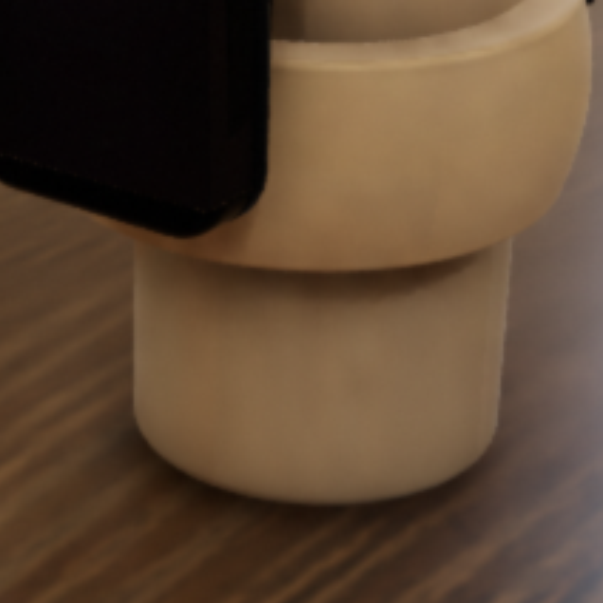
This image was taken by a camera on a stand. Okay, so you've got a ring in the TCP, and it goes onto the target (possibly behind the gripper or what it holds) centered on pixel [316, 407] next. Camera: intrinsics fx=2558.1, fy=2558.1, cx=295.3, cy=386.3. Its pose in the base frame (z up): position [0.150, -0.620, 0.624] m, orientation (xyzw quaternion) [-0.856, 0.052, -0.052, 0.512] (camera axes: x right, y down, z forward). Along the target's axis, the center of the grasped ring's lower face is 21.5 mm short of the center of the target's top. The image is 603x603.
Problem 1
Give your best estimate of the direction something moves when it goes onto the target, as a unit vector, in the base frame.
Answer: [0.00, 0.00, -1.00]
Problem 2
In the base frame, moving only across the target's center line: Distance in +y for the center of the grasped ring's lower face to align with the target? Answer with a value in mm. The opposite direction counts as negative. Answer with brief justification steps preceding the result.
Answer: Move right ≈ 1.9 mm, along [0.99, -0.17, 0.00]
Move away from the camera ≈ 0.0 mm, along [0.17, 0.99, 0.00]
y: 1.9 × -0.17 + 0.0 × 0.99 = -0.3 mm
Final answer: -0.3
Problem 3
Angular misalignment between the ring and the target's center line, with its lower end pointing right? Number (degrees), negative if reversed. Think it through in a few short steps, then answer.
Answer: Lower end at (302, 160)
10 mm back along its center line: (308, 38)
If it were straight, that would be at (307, 37)
The difference has a component of 1.2 px right
At about 13.32 px/mm, that's 1.2 / 13.32 = 0.1 mm
Its top leans asin(0.1 / 10) = 1° that way, so its lower end points left
Final answer: -1
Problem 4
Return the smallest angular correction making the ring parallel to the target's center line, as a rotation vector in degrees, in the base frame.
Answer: [-1, 0, 0]
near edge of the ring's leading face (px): (296, 276)
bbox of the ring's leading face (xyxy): [36, 62, 566, 277]
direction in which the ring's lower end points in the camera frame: [-0.04, 0.88, 0.48]
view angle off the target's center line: 61°
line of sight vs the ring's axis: 66°
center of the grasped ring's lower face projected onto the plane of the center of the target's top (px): (292, 406)
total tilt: 1°
